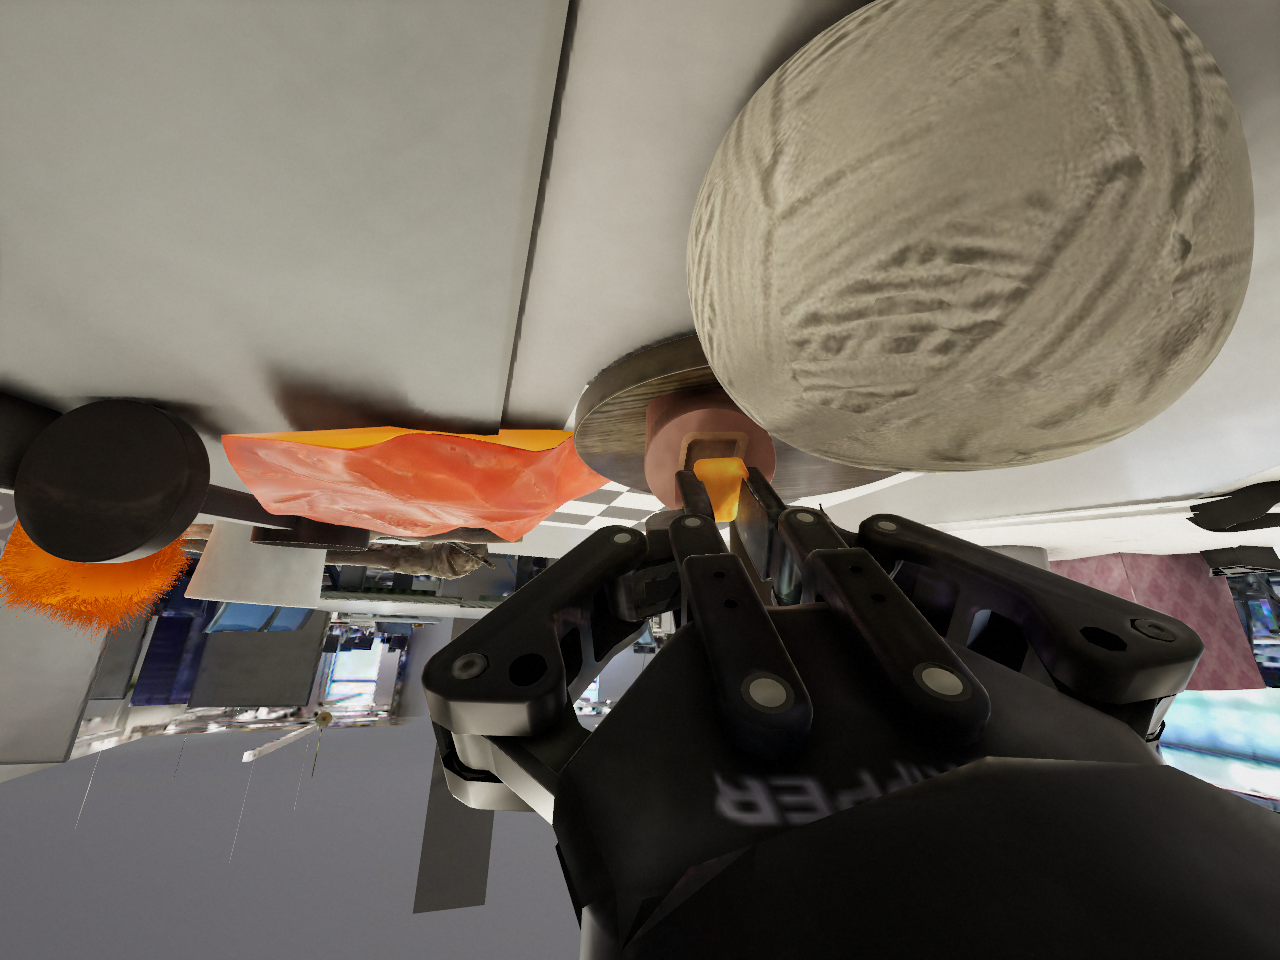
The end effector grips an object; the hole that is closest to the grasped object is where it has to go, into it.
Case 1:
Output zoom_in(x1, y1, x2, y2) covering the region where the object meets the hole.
zoom_in(650, 420, 770, 540)
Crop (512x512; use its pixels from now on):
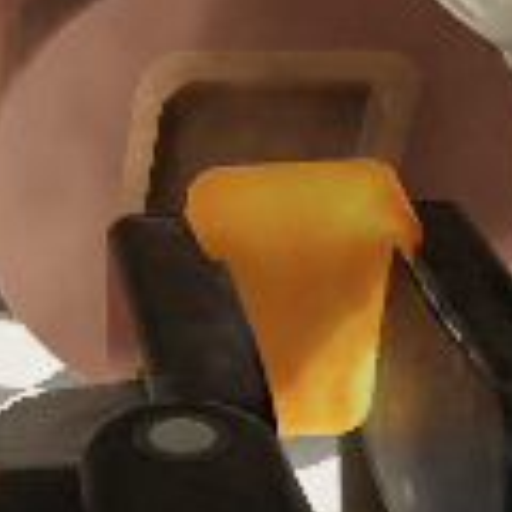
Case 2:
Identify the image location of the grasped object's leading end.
(271, 256)
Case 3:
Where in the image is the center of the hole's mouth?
(255, 203)
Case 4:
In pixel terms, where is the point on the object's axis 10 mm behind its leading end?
(292, 334)
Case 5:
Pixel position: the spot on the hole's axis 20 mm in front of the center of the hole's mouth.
(275, 338)
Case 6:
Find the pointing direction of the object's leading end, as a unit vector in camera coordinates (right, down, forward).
[-0.04, -0.60, 0.80]
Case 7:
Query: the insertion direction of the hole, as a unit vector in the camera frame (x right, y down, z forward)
[0.04, -0.54, 0.84]
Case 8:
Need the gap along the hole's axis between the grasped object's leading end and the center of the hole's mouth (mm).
9.2 mm
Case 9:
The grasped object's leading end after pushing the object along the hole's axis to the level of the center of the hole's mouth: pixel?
(261, 198)
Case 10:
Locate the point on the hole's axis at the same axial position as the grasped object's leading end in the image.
(264, 261)
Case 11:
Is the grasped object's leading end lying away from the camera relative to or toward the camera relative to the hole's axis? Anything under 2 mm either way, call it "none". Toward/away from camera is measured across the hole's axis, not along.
none
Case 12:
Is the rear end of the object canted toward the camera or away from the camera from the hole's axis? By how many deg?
Away, 5°
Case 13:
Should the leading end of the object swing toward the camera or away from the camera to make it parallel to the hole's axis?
Away
